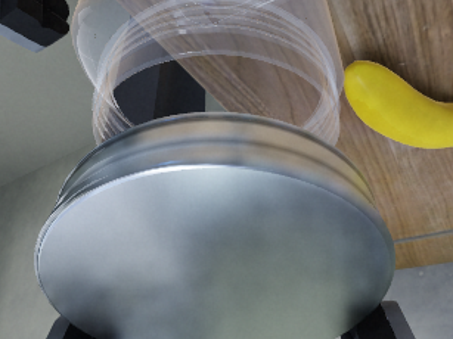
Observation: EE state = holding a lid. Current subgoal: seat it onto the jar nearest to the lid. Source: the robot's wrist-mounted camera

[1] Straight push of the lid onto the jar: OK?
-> Not yet. Tilt the lid's tail end 19.9 degrees away from the viewer, pivoting on its leading end. Then push it straight on.
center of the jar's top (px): (218, 148)
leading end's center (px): (218, 246)
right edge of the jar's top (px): (335, 149)
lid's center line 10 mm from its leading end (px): (218, 278)
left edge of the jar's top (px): (97, 147)
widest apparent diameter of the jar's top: 249 px
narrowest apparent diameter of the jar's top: 150 px
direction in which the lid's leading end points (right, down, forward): [-0.02, -0.64, 0.77]
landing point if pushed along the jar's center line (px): (219, 149)
